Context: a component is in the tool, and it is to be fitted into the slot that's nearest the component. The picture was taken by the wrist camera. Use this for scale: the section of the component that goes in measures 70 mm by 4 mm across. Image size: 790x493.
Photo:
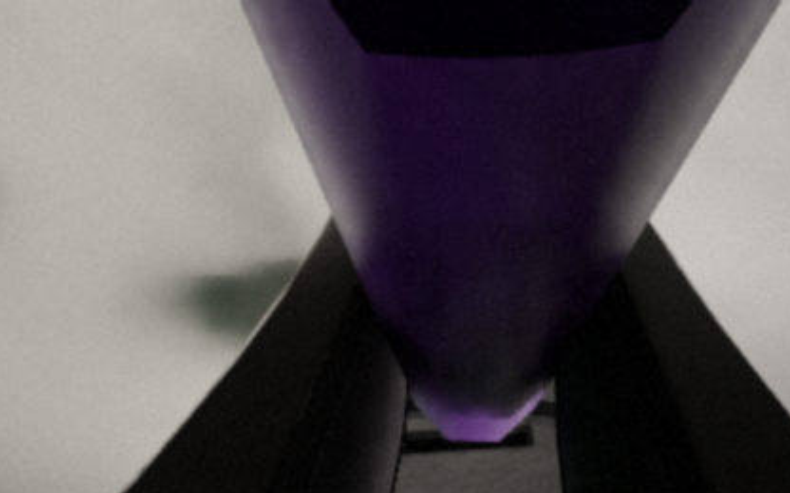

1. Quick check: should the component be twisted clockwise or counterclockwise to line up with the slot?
counterclockwise
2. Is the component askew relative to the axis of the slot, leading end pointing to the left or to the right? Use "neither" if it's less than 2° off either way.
neither
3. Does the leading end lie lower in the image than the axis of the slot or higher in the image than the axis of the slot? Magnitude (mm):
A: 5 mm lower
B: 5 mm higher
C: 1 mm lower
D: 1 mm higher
C
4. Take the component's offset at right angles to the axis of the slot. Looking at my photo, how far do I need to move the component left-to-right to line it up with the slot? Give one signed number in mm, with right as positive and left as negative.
-16 mm
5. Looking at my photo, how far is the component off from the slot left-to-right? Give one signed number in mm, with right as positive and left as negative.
+16 mm
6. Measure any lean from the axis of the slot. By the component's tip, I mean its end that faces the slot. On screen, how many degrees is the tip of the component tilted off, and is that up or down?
5°, up
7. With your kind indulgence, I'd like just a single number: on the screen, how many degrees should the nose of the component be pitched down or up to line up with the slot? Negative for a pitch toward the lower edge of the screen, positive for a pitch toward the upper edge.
-5°
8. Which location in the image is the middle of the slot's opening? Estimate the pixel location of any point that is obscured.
[418, 441]
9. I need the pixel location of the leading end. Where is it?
[470, 443]
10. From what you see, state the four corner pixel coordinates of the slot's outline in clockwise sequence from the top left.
[306, 438], [532, 423], [534, 445], [306, 460]
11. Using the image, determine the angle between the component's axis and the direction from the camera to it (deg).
6
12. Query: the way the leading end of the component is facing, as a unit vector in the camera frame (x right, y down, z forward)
[0.09, 0.20, 0.98]
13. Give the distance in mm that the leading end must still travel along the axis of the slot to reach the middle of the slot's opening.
Hard to tell when looking along the axis: about 0 to 11 mm. A look from the side would settle it.
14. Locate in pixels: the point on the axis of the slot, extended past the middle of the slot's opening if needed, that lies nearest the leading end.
[418, 440]
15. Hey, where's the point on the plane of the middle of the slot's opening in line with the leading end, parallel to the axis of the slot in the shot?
[469, 445]
